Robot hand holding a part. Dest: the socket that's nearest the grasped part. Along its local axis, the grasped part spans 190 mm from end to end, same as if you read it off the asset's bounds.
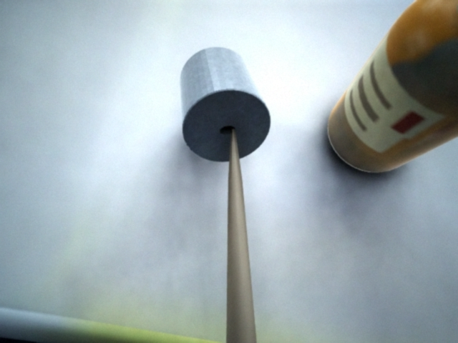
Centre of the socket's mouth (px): [227, 130]
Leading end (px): [233, 131]
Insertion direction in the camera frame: [-0.16, -0.72, 0.68]
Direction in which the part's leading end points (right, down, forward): [-0.01, -0.68, 0.73]
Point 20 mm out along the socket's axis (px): [234, 157]
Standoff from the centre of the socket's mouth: 2.1 mm
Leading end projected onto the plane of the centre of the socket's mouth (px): [232, 128]
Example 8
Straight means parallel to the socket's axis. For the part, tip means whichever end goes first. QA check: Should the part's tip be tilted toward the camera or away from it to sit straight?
The tip should be tilted 5° toward the camera.
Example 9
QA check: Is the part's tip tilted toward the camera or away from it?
The tip is tilted 5° away from the camera.
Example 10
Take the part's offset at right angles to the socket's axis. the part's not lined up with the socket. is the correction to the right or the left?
to the left
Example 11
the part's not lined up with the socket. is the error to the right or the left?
to the right
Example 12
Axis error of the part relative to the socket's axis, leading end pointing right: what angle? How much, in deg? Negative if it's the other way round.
7
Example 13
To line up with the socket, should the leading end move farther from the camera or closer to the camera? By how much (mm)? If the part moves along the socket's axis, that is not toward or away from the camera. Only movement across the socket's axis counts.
0.2 mm farther
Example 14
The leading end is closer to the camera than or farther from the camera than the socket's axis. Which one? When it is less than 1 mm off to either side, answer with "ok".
ok
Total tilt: 9°
